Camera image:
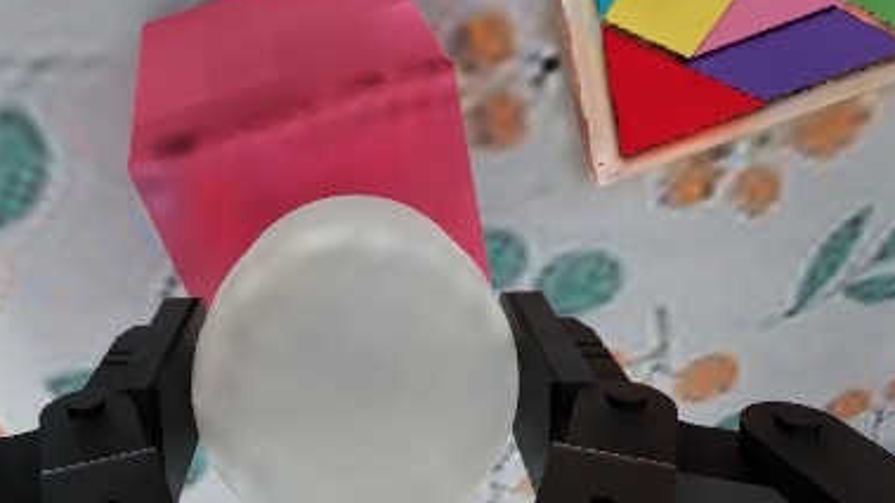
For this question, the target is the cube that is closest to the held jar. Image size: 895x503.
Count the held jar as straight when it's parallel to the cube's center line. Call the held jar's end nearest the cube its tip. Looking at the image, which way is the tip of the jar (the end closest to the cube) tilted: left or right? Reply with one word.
right

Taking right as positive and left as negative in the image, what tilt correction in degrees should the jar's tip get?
-6°

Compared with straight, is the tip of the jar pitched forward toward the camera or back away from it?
The tip is pitched back away from the camera.

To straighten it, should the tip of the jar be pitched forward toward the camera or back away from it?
The tip should be pitched forward toward the camera.

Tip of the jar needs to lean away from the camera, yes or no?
No
